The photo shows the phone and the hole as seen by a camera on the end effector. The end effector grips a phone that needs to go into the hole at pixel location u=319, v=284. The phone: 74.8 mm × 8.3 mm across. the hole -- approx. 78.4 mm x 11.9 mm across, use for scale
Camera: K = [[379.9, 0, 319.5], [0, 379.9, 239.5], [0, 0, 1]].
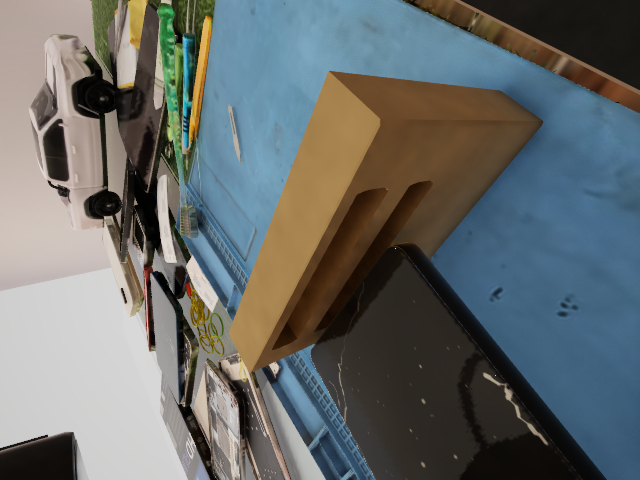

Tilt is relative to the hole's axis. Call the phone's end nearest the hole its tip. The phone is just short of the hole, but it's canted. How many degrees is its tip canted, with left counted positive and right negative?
-3°
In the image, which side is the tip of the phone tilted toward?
Right
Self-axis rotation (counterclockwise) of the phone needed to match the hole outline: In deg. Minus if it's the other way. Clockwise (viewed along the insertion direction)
-1
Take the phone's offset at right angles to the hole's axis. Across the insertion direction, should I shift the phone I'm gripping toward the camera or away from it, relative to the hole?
I should shift it toward the camera.
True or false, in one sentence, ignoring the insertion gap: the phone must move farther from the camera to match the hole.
False, it must not move farther from the camera.
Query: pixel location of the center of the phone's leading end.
(350, 302)
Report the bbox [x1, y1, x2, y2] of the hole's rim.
[270, 186, 391, 351]
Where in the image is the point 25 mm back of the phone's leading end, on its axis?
(389, 364)
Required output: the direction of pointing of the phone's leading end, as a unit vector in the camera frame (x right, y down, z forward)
[-0.49, -0.74, 0.46]
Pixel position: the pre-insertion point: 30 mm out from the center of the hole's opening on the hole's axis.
(377, 366)
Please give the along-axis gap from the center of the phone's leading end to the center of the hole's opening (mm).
3.9
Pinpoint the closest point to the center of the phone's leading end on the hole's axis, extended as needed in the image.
(326, 293)
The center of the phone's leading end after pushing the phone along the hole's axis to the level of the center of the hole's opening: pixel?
(344, 294)
